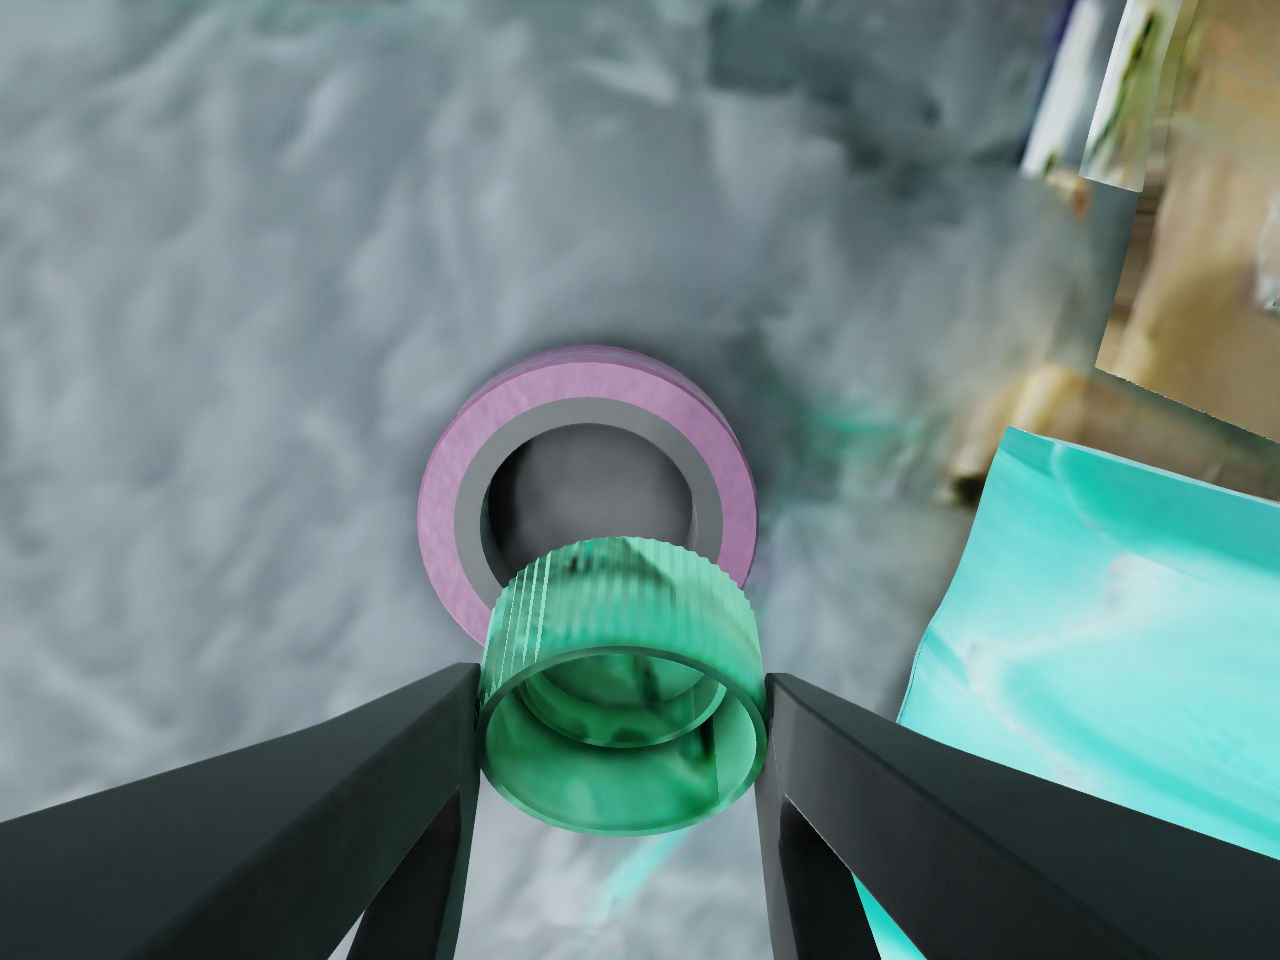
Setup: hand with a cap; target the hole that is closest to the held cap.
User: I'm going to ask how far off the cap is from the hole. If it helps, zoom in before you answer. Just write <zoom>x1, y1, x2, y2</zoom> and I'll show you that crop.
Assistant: <zoom>290, 310, 870, 890</zoom>
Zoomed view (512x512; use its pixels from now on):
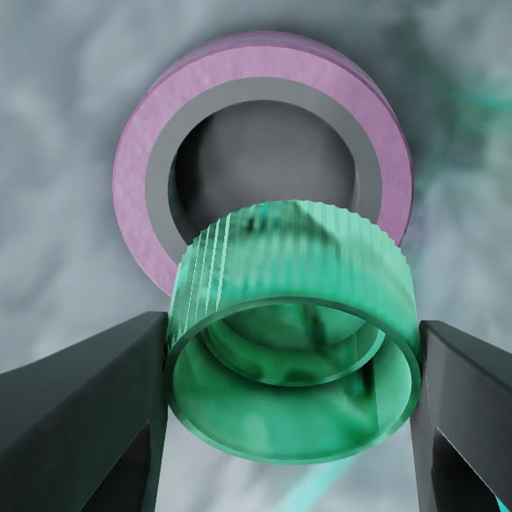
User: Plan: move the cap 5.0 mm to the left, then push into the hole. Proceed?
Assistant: Not yet. Tilt the cap's back end 19° nearer to the camera, pivoting on its leading end. Then make that move, and slide it straight in.
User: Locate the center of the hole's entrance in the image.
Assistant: (263, 193)
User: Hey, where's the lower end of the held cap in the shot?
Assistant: (294, 286)
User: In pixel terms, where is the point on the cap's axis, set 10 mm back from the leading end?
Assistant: (293, 343)
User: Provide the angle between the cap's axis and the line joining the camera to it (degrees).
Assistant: 45
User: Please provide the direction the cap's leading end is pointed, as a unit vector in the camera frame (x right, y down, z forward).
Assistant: [0.00, -0.58, 0.82]
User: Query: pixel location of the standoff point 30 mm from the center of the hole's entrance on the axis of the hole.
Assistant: (258, 263)
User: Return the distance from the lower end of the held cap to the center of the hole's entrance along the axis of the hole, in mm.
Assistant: 37.5
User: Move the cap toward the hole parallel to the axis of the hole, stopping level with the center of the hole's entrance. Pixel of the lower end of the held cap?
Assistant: (292, 193)
